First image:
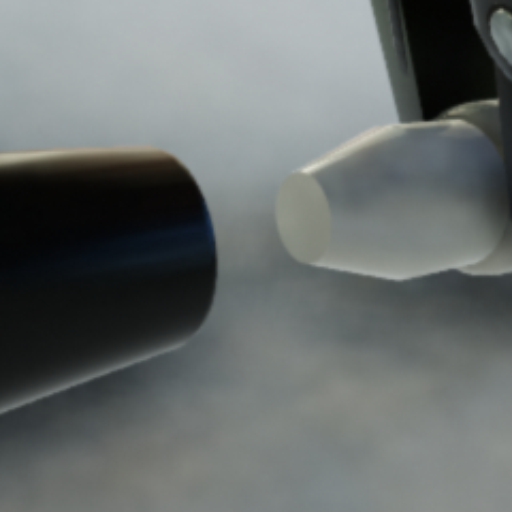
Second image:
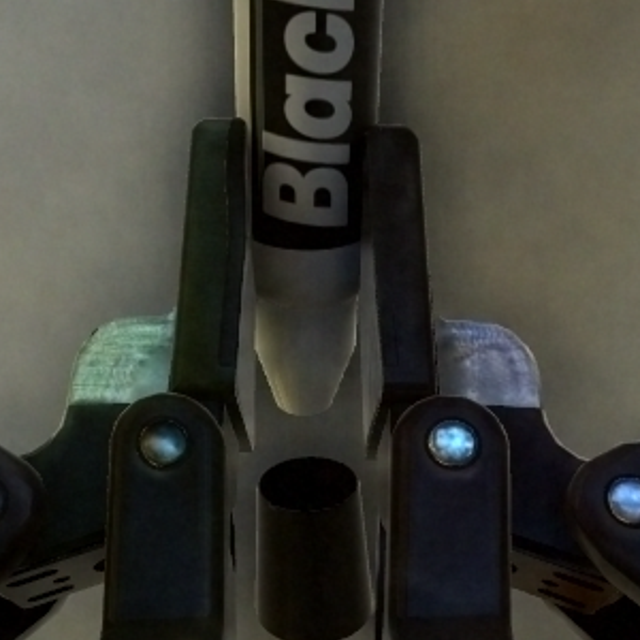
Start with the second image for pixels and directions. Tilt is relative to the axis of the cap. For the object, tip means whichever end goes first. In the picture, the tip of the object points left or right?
left
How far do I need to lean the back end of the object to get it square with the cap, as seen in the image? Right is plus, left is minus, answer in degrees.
-3°
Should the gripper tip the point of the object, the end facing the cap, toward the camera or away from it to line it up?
Toward the camera
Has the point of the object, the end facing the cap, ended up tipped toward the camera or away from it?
Away from it
